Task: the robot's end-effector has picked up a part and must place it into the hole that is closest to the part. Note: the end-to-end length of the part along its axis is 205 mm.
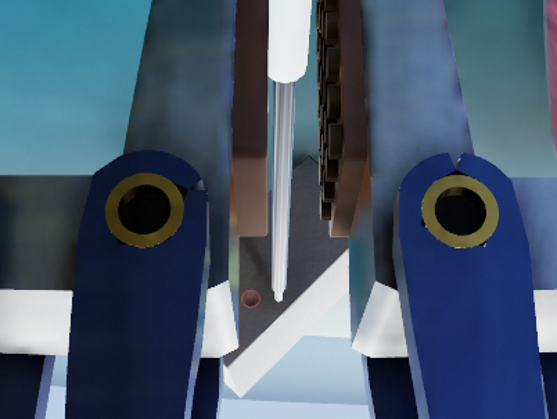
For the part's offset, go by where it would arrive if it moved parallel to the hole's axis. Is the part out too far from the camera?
No

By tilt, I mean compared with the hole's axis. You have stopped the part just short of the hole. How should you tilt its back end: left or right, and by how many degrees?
Left, 3.7°

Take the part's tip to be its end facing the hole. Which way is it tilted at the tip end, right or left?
left

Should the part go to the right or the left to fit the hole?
It should go to the left.
